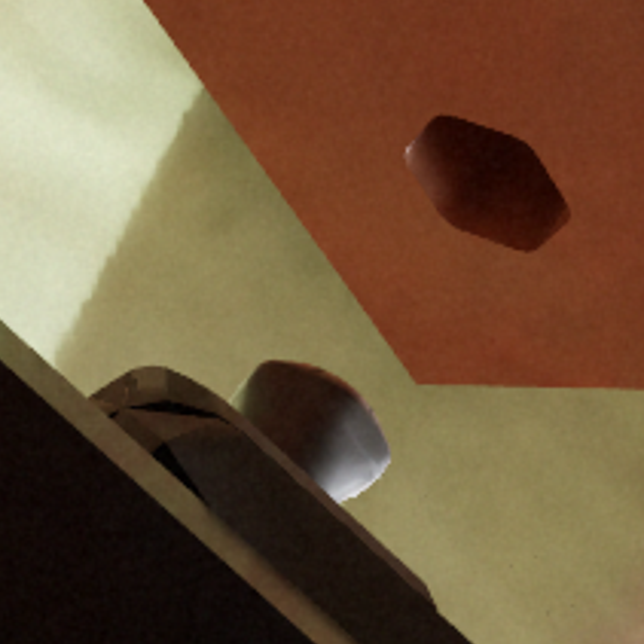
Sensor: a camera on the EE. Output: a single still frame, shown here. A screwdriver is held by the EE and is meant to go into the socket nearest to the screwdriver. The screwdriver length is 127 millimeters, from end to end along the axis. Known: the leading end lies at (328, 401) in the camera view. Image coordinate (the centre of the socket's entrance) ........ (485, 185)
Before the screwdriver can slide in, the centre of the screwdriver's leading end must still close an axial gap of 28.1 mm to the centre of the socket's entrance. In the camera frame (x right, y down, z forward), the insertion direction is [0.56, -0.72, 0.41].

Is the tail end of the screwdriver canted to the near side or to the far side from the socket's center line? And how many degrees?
Near side, 0.4 deg

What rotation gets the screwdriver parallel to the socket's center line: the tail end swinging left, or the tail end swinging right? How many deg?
Left, 0.4 deg

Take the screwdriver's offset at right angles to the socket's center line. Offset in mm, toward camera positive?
-5.5 mm

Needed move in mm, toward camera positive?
5.5 mm
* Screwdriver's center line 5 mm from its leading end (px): (302, 438)
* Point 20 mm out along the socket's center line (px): (387, 322)
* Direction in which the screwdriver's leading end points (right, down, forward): [0.55, -0.72, 0.42]
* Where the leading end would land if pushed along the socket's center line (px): (466, 209)
